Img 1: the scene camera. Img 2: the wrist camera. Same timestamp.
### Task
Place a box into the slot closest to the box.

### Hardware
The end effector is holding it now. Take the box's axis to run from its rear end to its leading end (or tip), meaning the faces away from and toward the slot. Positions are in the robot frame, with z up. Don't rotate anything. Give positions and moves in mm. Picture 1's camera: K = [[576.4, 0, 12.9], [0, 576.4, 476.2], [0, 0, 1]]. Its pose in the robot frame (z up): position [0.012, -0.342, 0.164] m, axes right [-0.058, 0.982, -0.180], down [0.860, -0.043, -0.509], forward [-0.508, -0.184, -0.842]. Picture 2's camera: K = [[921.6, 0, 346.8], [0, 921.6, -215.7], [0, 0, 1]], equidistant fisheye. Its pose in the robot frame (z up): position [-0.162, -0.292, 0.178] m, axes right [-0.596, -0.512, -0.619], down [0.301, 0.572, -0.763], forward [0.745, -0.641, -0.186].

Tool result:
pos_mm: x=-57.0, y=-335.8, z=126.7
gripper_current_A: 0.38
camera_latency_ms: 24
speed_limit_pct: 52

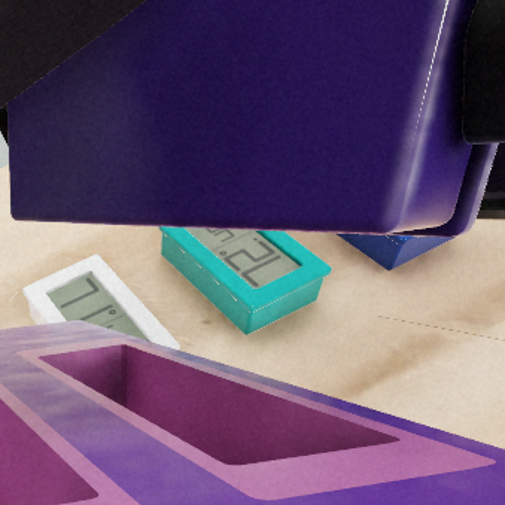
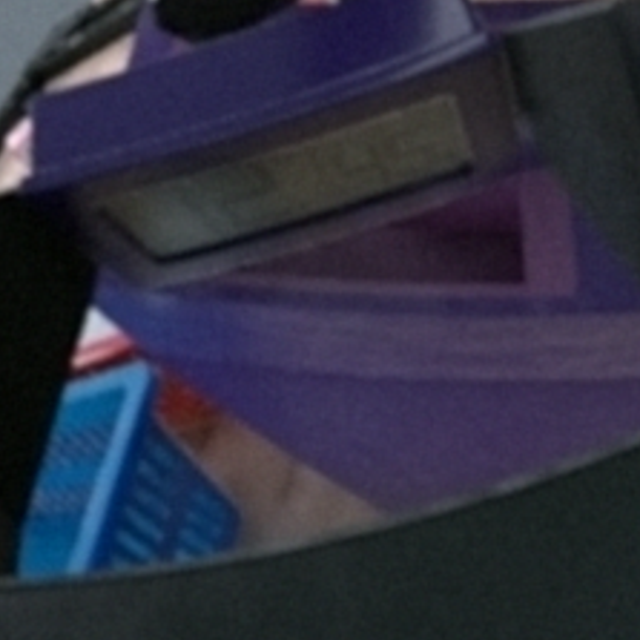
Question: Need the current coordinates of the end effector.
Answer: x=-57.0, y=-335.8, z=126.7
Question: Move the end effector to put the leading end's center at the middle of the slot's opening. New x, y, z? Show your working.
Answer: Now at x=-57.0, y=-335.8, z=126.7
Move by x=12.9, y=-3.3, z=-14.0
x: -57.0 + 12.9 = -44.1
y: -335.8 - 3.3 = -339.1
z: 126.7 - 14.0 = 112.7
Answer: x=-44.1, y=-339.1, z=112.7
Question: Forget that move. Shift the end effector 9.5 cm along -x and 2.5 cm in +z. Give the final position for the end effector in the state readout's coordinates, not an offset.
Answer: x=-152.0, y=-335.8, z=151.7
